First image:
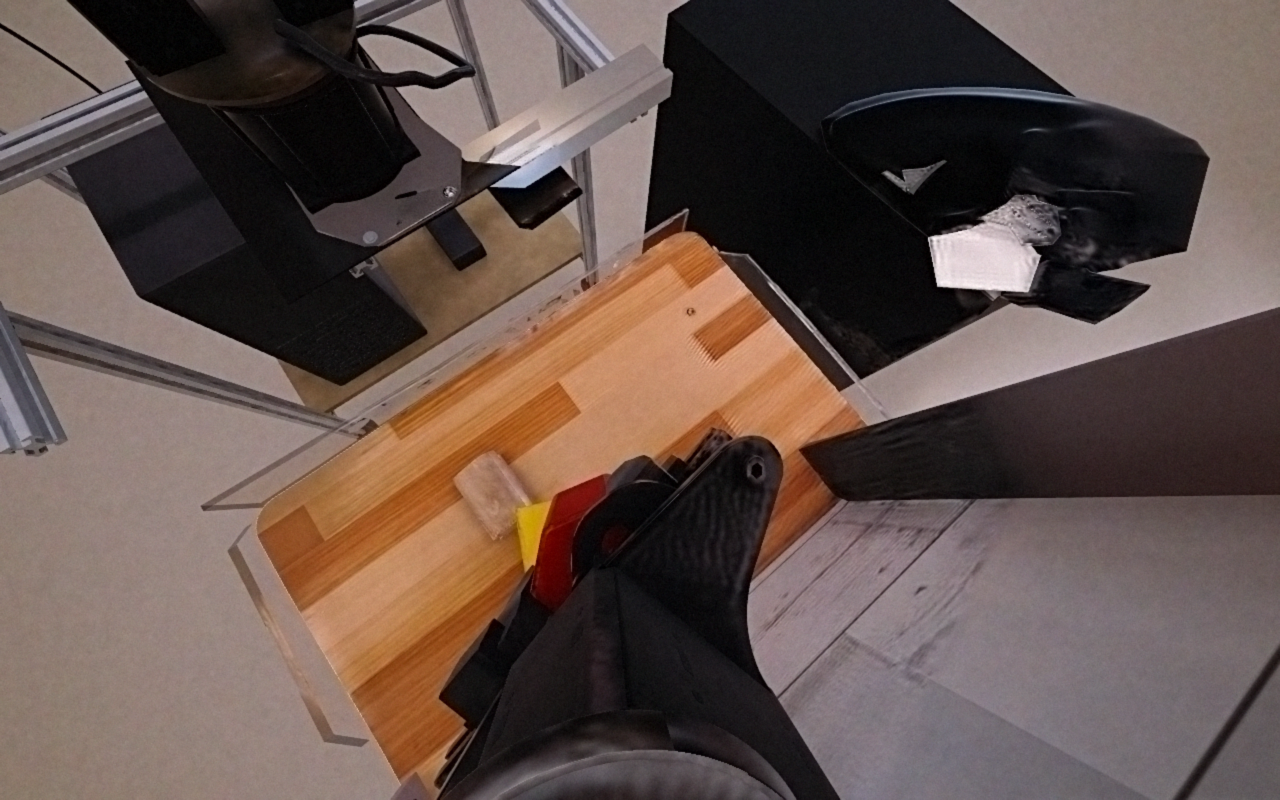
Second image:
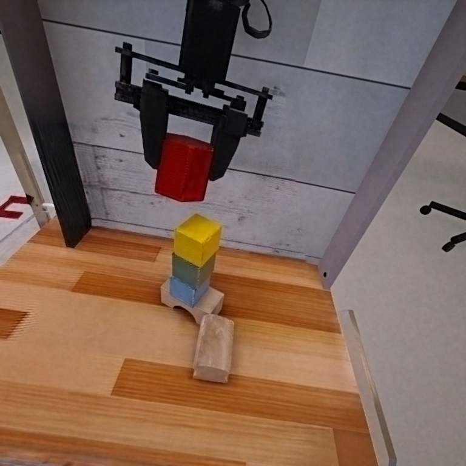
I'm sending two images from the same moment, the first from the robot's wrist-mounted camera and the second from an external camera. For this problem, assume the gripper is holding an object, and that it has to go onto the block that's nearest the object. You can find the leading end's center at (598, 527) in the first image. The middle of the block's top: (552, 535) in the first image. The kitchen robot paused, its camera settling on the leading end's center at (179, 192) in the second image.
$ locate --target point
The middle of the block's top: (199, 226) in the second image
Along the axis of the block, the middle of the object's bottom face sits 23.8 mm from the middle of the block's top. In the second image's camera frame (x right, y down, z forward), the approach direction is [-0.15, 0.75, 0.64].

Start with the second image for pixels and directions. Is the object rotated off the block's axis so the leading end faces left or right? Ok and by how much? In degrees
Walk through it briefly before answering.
Leading end at (179, 192)
30 mm back along its center line: (186, 155)
If it were straight, that would be at (179, 157)
The difference has a component of 5.9 px right
At about 1.39 px/mm, that's 5.9 / 1.39 = 4.2 mm
Its rear end leans asin(4.2 / 30) = 8° that way, so its leading end points left
=> Left, 8 degrees

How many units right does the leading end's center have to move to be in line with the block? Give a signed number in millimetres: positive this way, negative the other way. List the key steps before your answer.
Leading end at (179, 192), block at (199, 226)
Gap along the axis ≈ 23.8 mm
Pushed straight on, it lands at (178, 216)
Its miss has a component of 20.7 px left
Scale that way ≈ 1.2 px/mm
Offset = 20.7 / 1.2 = 17.2 mm
=> +17.2

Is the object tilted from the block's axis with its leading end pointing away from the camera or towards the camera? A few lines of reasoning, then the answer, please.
If it were straight, the object would be seen about 58° from end-on
It's seen about 71° from end-on
Its rear end leans 71 - 58 = 13° away from the camera, so its leading end points towards the camera
=> Towards

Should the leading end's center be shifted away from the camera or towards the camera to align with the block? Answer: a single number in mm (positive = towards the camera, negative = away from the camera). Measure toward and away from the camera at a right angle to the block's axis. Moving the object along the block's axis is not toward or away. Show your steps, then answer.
Leading end at (179, 192), block at (199, 226)
Gap along the axis ≈ 23.8 mm
Pushed straight on, it lands at (178, 216)
Its miss has a component of 9.3 px away from the camera
Scale that way ≈ 0.74 px/mm
Offset = 9.3 / 0.74 = 12.6 mm
=> +12.6
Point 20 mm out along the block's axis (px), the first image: (544, 538)
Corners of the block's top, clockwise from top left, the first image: (514, 509), (577, 494), (590, 562), (525, 579)
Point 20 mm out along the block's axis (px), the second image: (200, 207)
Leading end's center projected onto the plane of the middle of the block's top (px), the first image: (600, 524)

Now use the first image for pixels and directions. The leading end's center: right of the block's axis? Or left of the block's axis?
Right

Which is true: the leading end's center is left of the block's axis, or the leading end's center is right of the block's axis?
Right
